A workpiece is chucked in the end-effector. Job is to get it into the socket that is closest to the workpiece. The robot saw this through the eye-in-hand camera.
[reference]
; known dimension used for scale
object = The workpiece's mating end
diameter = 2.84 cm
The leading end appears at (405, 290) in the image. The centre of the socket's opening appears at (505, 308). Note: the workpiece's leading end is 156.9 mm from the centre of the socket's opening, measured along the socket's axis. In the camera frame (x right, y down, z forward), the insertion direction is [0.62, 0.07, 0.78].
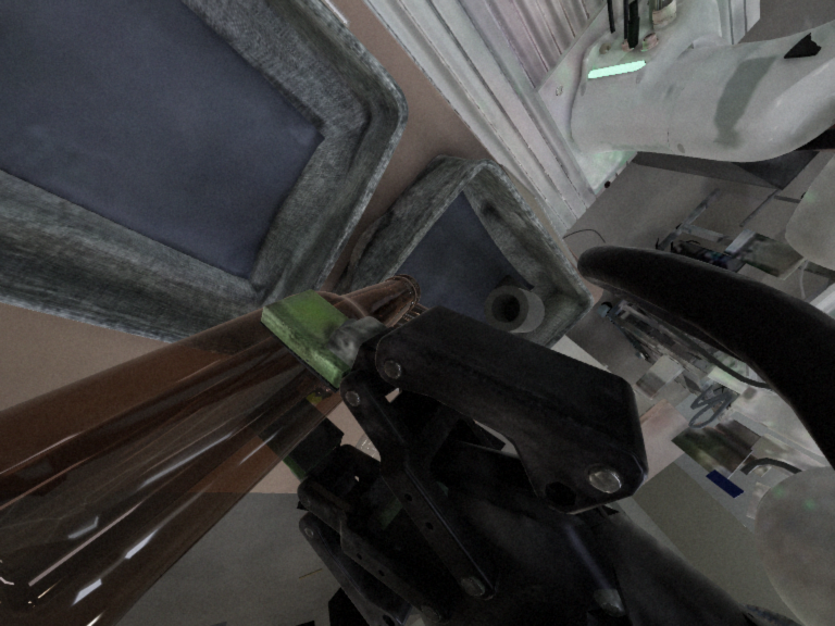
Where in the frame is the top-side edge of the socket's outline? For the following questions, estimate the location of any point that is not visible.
(508, 293)
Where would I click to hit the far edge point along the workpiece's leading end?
(390, 289)
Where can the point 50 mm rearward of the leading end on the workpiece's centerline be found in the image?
(368, 314)
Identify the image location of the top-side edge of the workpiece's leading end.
(406, 273)
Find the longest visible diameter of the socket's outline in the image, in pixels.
30 px
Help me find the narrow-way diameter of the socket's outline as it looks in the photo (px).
28 px
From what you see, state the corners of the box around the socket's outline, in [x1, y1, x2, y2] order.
[491, 293, 519, 322]
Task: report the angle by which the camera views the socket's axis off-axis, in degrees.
22.9°
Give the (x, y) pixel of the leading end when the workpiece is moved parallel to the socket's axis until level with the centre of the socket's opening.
(496, 307)
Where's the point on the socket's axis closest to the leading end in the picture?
(416, 290)
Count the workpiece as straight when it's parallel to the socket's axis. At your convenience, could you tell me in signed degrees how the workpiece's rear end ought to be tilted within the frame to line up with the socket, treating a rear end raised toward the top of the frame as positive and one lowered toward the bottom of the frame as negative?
+20.9°
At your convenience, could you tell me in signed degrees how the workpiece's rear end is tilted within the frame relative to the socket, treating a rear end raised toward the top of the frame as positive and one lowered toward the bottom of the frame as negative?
-20.9°
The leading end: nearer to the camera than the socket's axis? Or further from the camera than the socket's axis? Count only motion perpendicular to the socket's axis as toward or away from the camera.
further
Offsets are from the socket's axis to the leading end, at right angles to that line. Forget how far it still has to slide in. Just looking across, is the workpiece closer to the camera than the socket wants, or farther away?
farther away
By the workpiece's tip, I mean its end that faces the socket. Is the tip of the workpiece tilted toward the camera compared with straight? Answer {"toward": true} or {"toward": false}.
{"toward": false}
